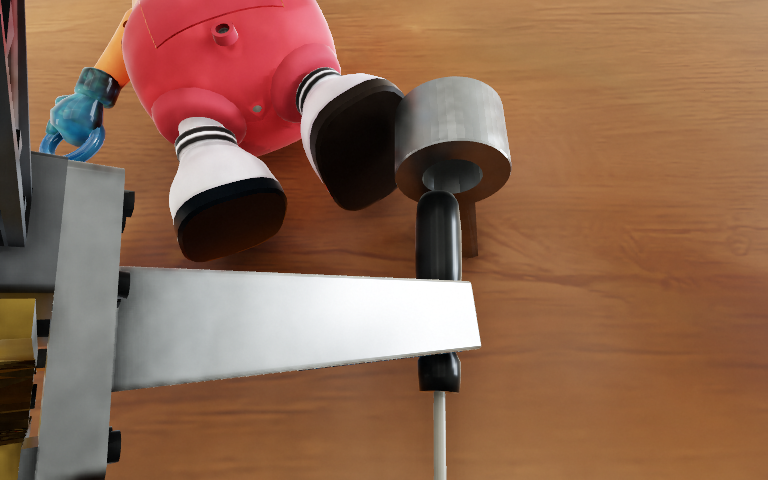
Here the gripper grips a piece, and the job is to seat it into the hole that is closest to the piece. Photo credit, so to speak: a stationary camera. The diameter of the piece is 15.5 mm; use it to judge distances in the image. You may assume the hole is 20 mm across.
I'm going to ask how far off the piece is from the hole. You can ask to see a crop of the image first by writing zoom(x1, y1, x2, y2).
zoom(340, 140, 540, 340)
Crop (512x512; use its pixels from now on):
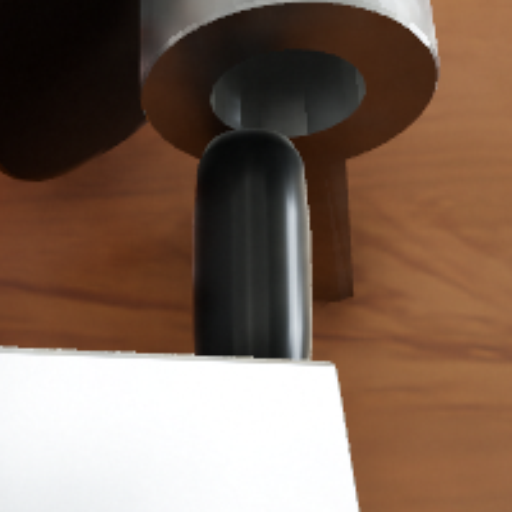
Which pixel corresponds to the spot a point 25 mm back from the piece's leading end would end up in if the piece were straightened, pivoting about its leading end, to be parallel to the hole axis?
[258, 307]
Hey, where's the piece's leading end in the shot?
[249, 142]
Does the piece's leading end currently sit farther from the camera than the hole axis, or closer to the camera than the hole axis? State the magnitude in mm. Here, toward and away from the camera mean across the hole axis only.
Farther, 8.6 mm
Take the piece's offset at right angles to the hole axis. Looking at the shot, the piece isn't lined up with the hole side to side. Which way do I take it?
Right
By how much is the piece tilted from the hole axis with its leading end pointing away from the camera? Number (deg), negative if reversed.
-2.2
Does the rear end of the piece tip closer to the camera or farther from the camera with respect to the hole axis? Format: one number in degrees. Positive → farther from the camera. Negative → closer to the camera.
2.2
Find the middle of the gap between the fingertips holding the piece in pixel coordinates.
[252, 462]
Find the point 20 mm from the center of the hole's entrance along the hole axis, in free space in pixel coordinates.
[297, 230]
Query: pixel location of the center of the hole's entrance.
[287, 96]
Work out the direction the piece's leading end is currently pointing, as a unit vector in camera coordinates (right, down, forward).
[0.04, -0.91, 0.40]
